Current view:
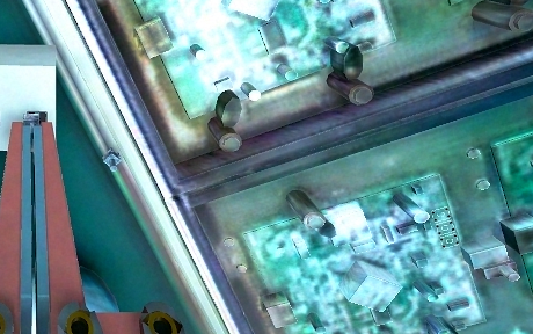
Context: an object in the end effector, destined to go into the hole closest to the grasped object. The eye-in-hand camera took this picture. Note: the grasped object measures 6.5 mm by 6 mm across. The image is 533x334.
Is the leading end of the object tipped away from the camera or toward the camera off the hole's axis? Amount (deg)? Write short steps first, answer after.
If it were straight, the object would be seen about 32° from end-on
It's seen about 43° from end-on
Its tail end leans 43 - 32 = 11° away from the camera, so its leading end points toward the camera
=> 11° toward

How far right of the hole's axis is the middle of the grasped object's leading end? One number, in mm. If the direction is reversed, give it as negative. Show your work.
Leading end at (32, 116), hole at (37, 119)
Gap along the axis ≈ 1.9 mm
Pushed straight in, it lands at (32, 114)
Its miss has a component of 5.1 px left
Scale that way ≈ 2.36 px/mm
Offset = 5.1 / 2.36 = 2.2 mm
=> -2.2

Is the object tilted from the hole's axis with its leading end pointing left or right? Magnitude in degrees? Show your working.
Leading end at (32, 116)
10 mm back along its center line: (32, 134)
If it were straight, that would be at (30, 130)
The difference has a component of 1.8 px right
At about 2.55 px/mm, that's 1.8 / 2.55 = 0.7 mm
Its tail end leans asin(0.7 / 10) = 4° that way, so its leading end points left
=> 4° left

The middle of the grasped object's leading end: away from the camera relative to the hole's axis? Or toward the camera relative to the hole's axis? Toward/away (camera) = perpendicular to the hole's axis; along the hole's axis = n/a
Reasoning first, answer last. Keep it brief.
Leading end at (32, 116), hole at (37, 119)
Gap along the axis ≈ 1.9 mm
Pushed straight in, it lands at (32, 114)
Its miss has a component of 5.0 px toward the camera
Scale that way ≈ 2.1 px/mm
Offset = 5.0 / 2.1 = 2.4 mm
=> toward

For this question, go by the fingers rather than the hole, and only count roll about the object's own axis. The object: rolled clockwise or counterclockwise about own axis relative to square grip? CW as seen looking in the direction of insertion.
counterclockwise

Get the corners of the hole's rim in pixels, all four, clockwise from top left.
(28, 112), (45, 112), (45, 127), (28, 126)

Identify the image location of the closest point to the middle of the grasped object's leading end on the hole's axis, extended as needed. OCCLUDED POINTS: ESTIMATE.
(36, 122)

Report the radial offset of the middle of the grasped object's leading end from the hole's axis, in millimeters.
3.2
